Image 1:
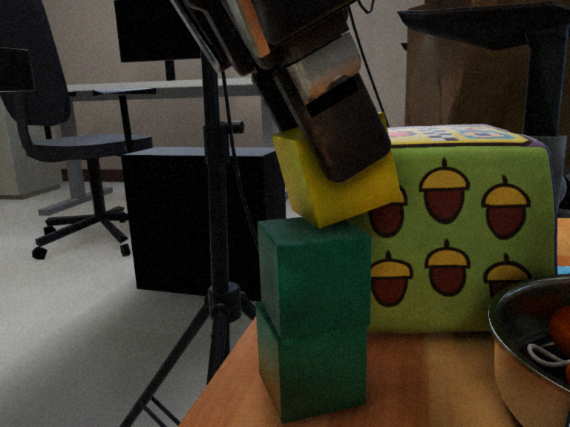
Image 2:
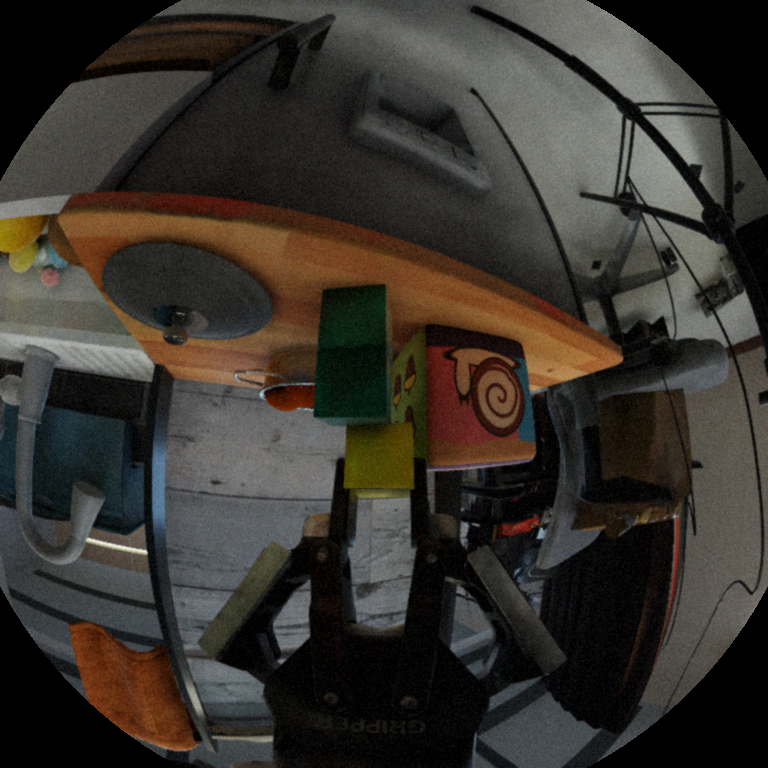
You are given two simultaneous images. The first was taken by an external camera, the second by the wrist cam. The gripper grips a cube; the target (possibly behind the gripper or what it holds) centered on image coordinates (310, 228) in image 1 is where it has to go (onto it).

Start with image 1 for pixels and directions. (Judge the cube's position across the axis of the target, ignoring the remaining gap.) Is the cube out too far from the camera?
Yes

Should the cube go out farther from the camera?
No

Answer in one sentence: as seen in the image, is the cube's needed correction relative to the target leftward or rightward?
Its needed correction is leftward.

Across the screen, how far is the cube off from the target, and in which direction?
11 mm to the right

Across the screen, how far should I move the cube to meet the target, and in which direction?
11 mm to the left

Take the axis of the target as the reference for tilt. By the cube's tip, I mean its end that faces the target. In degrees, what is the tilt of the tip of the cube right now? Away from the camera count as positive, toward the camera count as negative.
+4°

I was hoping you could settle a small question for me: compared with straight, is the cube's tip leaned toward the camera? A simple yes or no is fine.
No

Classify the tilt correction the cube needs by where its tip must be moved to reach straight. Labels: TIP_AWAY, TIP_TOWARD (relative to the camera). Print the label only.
TIP_TOWARD

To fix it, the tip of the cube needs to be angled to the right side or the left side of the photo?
It needs to be angled to the left side.

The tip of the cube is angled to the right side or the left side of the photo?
It is angled to the right side.
